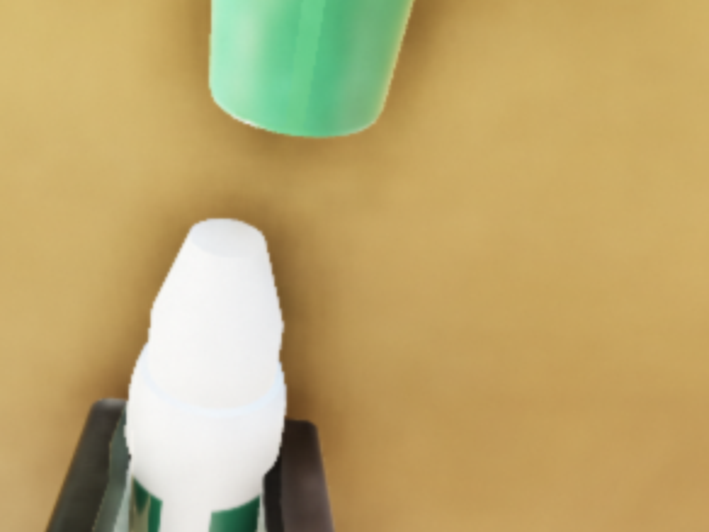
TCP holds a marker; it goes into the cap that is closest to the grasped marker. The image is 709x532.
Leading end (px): [227, 237]
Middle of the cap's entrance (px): [295, 97]
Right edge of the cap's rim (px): [373, 108]
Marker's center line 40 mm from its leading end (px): [191, 524]
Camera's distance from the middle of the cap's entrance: 8.1 cm
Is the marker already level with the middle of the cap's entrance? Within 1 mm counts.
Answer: No
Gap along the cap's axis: 18.0 mm
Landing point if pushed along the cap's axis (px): [246, 81]
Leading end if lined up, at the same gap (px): [270, 256]
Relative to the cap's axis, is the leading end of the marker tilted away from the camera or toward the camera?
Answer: Away
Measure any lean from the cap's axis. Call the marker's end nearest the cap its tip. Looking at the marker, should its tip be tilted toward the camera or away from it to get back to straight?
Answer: toward
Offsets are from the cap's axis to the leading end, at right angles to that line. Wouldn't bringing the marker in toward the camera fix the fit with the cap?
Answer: Yes
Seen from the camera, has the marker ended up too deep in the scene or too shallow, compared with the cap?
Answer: Too deep
